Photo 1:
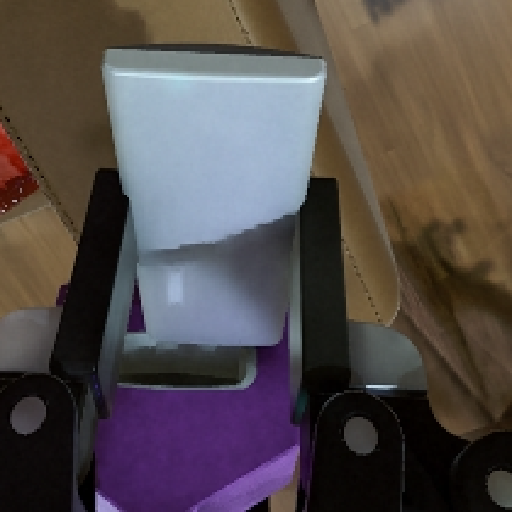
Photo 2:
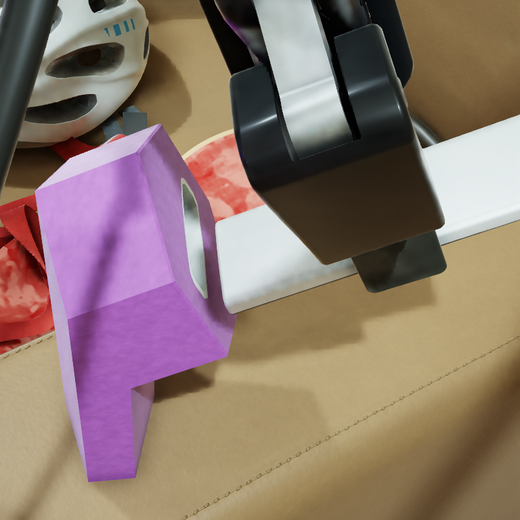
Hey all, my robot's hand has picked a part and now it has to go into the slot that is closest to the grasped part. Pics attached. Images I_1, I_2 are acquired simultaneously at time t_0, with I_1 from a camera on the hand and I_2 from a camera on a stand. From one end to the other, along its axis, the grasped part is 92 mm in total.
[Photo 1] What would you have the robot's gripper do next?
Move the part 11 mm left and 3 mm towards the camera. Then slide it straight in.
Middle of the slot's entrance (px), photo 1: [170, 359]
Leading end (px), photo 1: [214, 331]
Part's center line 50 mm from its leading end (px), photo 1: [214, 217]
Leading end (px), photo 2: [222, 267]
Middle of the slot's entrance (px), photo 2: [194, 236]
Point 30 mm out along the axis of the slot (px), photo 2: [292, 200]
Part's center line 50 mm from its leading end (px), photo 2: [392, 209]
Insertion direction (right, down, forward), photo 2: [-0.93, 0.32, 0.19]
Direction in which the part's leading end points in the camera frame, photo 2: [-0.93, 0.32, 0.20]
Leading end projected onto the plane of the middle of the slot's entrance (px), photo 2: [204, 273]
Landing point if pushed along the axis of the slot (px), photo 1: [214, 340]
